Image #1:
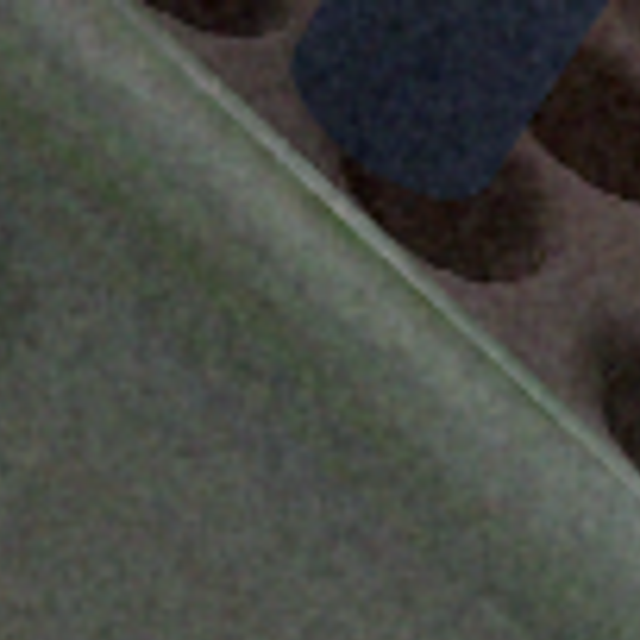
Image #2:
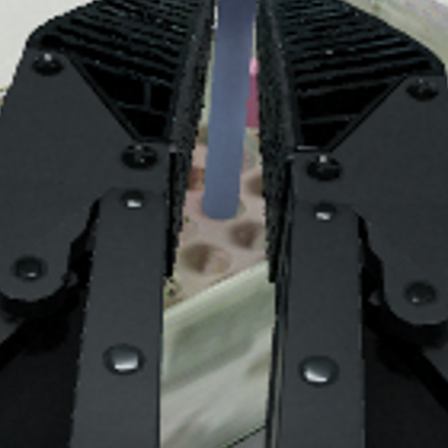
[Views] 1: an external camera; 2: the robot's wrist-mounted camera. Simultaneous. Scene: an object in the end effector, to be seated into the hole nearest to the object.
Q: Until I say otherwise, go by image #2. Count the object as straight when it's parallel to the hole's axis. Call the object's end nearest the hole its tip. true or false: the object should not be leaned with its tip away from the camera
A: false
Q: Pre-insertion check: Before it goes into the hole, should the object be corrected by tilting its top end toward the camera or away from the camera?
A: Its top end should be tilted 2° toward the camera.
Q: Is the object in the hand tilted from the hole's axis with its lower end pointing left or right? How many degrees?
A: 0°
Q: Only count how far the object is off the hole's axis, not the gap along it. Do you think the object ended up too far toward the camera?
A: Yes
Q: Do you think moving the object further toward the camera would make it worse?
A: Yes
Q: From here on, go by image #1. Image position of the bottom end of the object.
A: [394, 115]
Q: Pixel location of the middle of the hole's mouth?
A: [445, 201]
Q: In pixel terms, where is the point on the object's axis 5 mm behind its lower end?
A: [453, 21]
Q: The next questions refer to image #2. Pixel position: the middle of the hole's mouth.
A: [227, 207]
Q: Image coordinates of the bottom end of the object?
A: [220, 208]
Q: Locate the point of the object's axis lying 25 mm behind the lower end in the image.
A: [226, 130]
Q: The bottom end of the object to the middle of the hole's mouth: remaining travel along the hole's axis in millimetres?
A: 2 mm
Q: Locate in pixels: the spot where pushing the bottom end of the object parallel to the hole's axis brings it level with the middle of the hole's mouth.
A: [219, 214]
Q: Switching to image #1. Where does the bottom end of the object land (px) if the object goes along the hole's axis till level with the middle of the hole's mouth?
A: [373, 151]
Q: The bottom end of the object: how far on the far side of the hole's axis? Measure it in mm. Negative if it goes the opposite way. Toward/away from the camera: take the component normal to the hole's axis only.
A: 0
